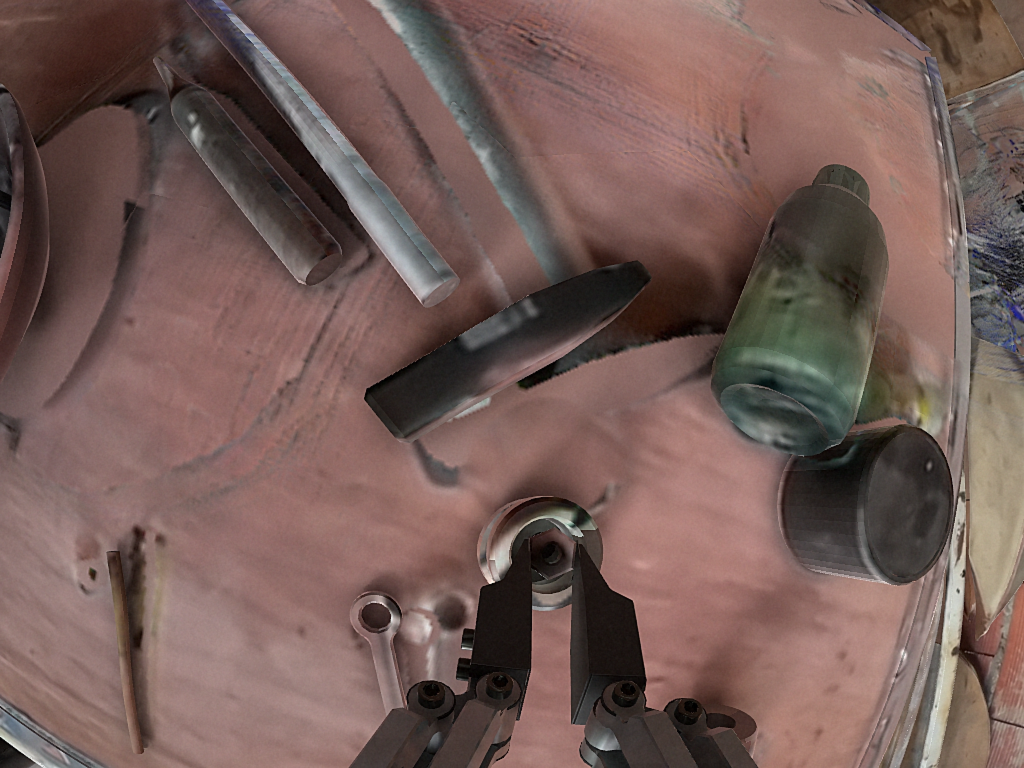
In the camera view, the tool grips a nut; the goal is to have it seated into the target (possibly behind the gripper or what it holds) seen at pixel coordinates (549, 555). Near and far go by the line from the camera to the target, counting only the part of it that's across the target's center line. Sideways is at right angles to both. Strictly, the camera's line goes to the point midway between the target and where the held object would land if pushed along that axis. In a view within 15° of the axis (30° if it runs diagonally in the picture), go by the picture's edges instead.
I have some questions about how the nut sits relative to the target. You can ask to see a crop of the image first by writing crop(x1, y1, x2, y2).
crop(450, 460, 620, 630)
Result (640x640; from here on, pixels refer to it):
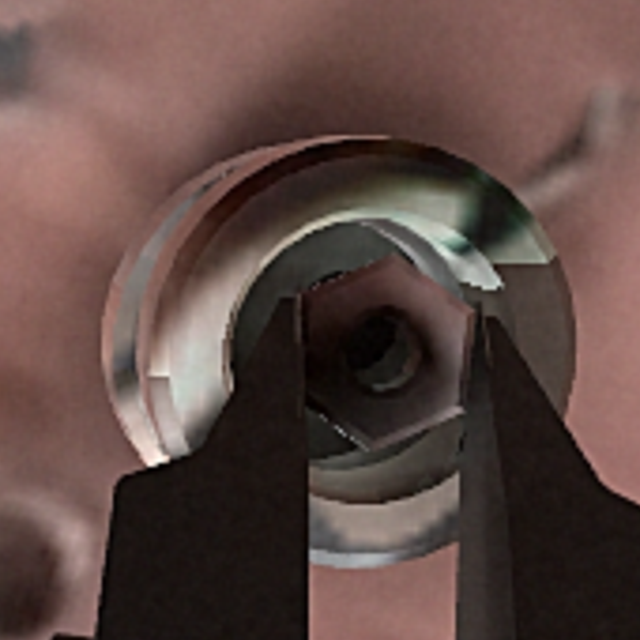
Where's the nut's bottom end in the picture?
[372, 351]
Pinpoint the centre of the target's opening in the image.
[373, 357]
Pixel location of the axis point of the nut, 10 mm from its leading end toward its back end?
[384, 352]
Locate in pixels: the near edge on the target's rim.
[246, 286]
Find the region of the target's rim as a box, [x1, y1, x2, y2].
[226, 211, 514, 500]
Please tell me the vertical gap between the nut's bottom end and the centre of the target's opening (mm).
4.4 mm
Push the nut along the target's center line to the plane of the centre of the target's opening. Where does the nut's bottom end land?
[360, 344]
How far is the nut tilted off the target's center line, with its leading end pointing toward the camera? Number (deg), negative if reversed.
-11
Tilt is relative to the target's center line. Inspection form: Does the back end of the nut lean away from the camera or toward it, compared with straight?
The back end leans 11° toward the camera.
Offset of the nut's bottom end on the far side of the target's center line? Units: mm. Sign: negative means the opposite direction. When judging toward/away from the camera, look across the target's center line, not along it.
-1.6
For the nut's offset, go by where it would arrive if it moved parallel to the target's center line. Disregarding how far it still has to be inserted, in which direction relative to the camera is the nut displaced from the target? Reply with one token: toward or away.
toward
